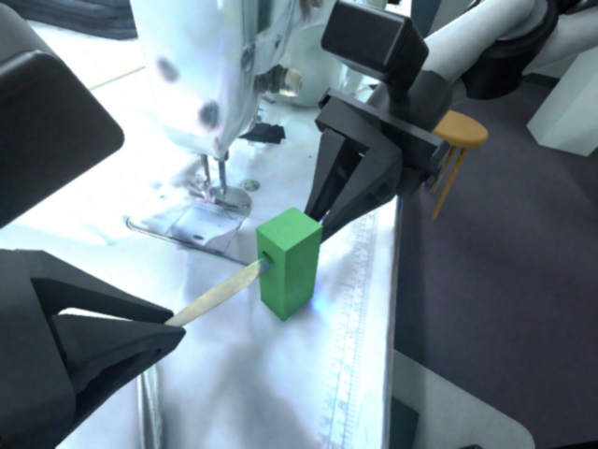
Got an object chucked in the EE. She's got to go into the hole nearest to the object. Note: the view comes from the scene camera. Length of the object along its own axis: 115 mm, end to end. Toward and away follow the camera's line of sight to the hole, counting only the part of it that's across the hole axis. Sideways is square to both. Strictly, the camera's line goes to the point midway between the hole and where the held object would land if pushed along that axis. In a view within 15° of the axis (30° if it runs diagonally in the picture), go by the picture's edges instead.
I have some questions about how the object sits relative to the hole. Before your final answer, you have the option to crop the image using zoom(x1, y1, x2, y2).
zoom(210, 220, 310, 320)
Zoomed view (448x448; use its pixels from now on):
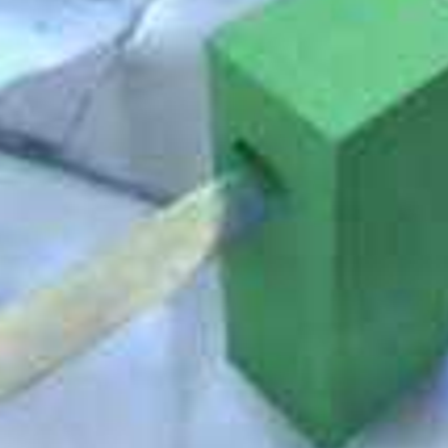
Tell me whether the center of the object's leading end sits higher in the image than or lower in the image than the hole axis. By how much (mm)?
2 mm lower
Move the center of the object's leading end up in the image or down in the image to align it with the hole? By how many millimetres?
2 mm up
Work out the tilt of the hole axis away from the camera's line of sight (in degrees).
65
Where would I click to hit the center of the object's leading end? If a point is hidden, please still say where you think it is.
(250, 192)
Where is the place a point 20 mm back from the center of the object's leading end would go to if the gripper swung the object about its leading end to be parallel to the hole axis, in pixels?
(146, 262)
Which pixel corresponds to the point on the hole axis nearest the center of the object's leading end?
(248, 177)
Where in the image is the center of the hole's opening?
(262, 168)
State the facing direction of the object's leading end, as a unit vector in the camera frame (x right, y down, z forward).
[0.71, -0.44, 0.55]
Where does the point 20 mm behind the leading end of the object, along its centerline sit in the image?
(145, 262)
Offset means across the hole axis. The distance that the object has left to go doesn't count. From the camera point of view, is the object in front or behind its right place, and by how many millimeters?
Behind, 3 mm
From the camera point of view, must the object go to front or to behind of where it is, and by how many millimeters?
To front, 3 mm
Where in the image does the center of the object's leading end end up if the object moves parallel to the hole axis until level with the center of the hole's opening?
(263, 184)
